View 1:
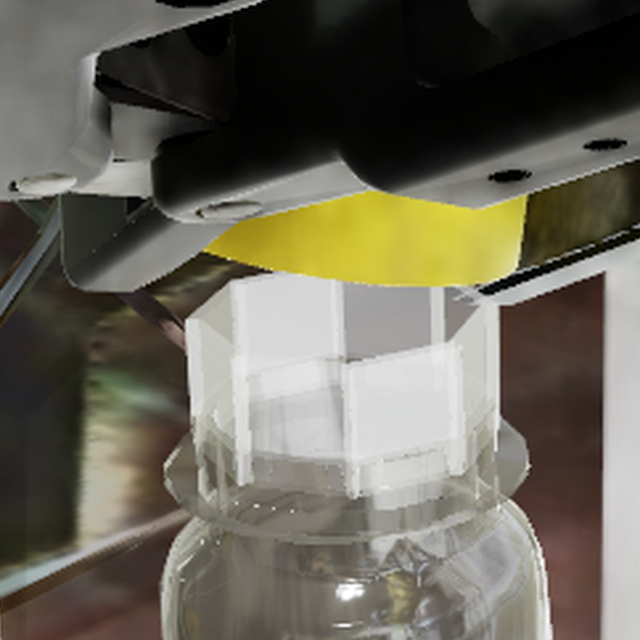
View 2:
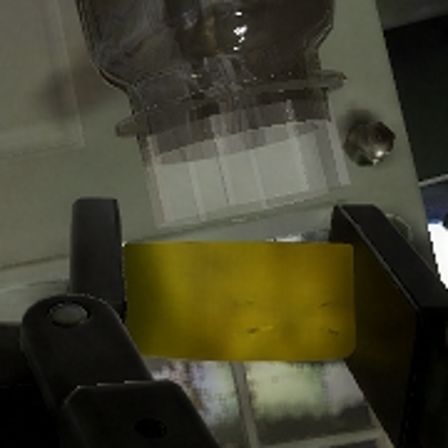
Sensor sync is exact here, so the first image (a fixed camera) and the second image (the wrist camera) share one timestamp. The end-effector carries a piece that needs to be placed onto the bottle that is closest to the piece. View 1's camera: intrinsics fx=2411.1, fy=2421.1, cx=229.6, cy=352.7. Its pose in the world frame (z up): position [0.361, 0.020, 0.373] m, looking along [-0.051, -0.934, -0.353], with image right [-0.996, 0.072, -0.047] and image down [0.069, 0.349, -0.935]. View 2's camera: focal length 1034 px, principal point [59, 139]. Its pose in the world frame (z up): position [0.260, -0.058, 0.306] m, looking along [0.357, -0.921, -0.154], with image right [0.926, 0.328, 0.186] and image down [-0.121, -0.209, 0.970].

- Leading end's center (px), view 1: [336, 241]
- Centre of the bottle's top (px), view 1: [340, 310]
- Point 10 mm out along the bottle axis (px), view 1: [337, 207]
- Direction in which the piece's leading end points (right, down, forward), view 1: [-0.12, 0.96, 0.25]
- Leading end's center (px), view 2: [235, 244]
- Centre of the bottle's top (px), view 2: [251, 207]
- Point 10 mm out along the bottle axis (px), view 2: [265, 275]
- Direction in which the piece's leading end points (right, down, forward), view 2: [0.01, -0.99, 0.13]
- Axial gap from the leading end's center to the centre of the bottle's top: 4.8 mm
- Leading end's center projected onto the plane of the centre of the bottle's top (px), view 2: [229, 214]
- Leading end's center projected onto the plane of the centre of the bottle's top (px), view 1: [338, 289]
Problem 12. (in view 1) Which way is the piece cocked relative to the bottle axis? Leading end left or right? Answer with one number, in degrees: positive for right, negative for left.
-9.3
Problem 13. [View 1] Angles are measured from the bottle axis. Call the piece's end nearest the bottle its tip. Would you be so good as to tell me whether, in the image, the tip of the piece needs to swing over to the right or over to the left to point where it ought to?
It needs to swing 9.3° over to the right.
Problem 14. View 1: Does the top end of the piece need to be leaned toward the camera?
Yes
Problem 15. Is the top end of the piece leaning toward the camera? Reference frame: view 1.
No
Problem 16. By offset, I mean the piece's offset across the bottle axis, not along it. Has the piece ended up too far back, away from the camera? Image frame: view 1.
Yes
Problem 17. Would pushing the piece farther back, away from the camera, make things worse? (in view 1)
Yes
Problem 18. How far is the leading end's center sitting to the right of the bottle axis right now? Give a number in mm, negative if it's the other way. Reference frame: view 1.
-0.2
